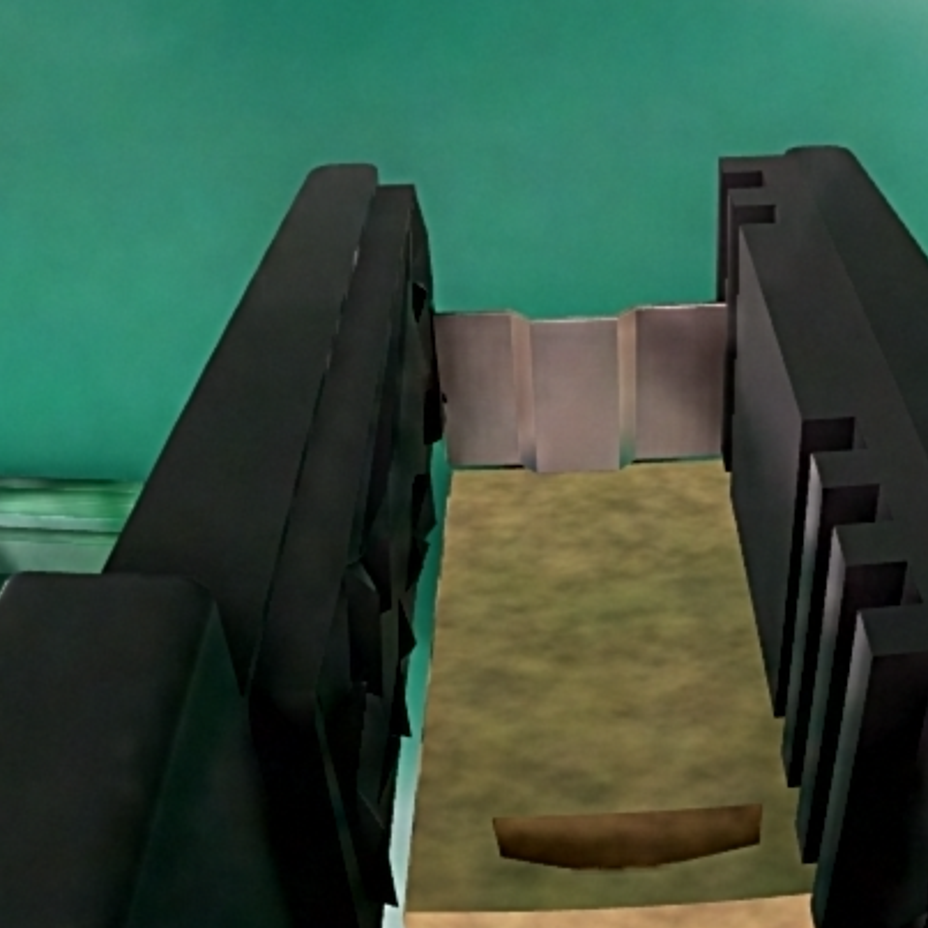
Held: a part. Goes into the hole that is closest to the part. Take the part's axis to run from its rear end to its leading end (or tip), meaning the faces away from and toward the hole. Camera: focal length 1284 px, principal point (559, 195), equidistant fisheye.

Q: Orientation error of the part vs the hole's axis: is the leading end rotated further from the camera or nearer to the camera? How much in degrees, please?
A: 8° further

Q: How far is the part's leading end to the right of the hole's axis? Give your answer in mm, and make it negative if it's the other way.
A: -1.9

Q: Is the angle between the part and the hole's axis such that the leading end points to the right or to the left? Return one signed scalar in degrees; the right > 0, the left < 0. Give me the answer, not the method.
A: 0

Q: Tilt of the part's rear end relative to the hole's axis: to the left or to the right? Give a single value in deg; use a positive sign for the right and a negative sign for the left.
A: 0
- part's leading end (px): (590, 454)
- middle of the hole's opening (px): (630, 840)
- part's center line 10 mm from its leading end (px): (586, 306)
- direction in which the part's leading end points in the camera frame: [0.03, 0.89, 0.46]
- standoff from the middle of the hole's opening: 33.1 mm
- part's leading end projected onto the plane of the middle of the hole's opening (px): (602, 842)
